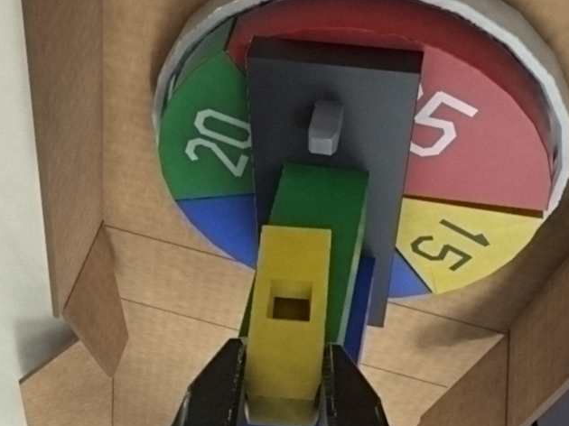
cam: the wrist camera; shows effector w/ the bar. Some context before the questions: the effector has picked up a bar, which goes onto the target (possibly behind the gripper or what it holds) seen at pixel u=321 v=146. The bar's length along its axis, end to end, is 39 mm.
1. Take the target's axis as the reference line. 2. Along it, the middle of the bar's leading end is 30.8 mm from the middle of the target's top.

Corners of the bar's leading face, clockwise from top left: (262, 224), (331, 228), (327, 270), (263, 265)
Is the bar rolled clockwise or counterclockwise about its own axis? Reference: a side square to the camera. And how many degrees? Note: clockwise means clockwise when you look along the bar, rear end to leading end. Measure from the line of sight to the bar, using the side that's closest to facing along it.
Counterclockwise, 2.1 degrees
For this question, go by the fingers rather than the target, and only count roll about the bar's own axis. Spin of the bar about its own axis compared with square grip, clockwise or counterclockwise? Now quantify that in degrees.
Counterclockwise, 1.1 degrees
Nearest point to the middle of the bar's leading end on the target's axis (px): (296, 249)
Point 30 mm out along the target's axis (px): (296, 246)
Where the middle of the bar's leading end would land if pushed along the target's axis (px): (320, 145)
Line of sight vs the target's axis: 45.3 degrees
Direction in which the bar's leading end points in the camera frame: [0.12, -0.81, 0.58]
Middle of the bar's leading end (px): (296, 248)
